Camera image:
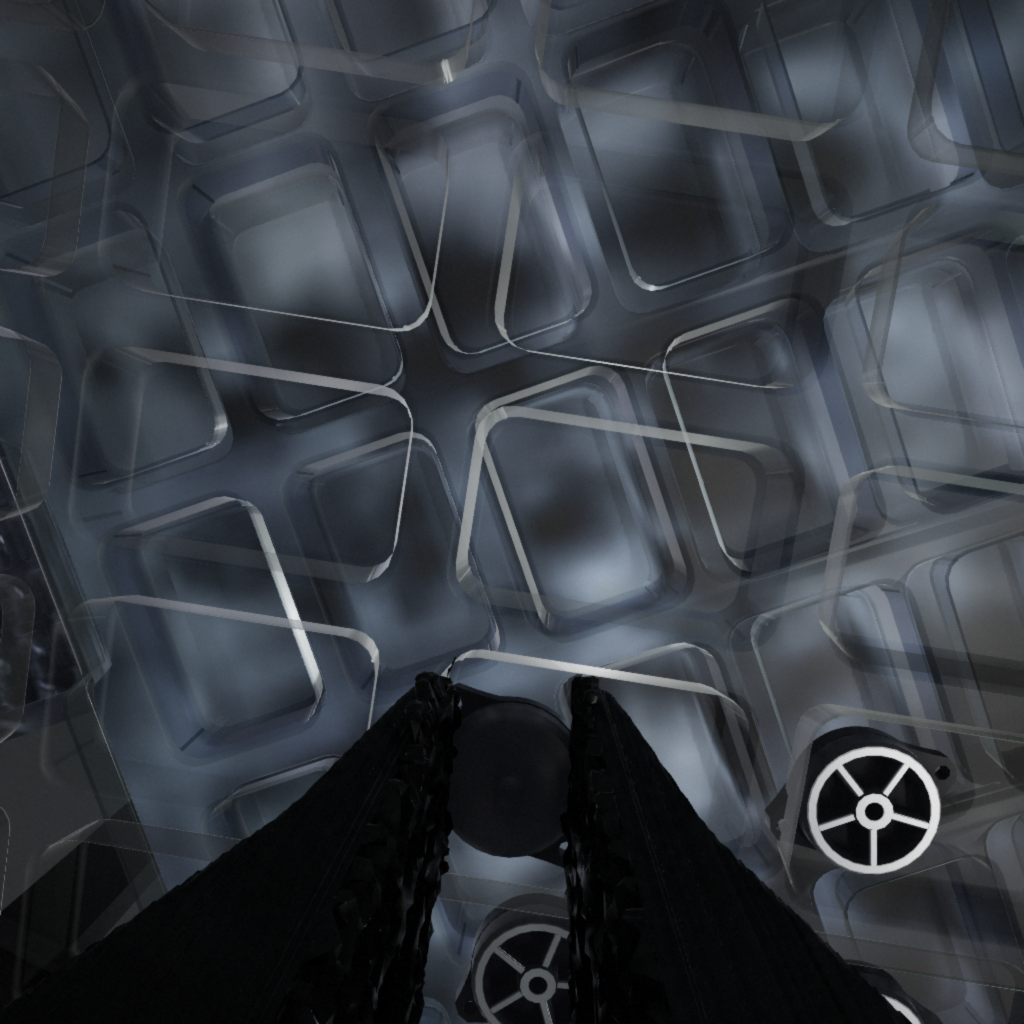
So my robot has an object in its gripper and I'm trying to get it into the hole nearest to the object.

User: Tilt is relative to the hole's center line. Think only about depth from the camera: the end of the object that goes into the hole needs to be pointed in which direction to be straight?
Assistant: Toward the camera

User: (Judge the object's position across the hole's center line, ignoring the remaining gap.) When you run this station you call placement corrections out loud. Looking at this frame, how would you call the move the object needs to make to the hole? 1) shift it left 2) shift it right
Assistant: 2

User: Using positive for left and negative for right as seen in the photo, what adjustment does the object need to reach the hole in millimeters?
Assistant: -9.4 mm

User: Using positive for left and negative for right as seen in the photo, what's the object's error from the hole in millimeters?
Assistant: +9.4 mm

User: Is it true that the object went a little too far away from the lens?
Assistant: No
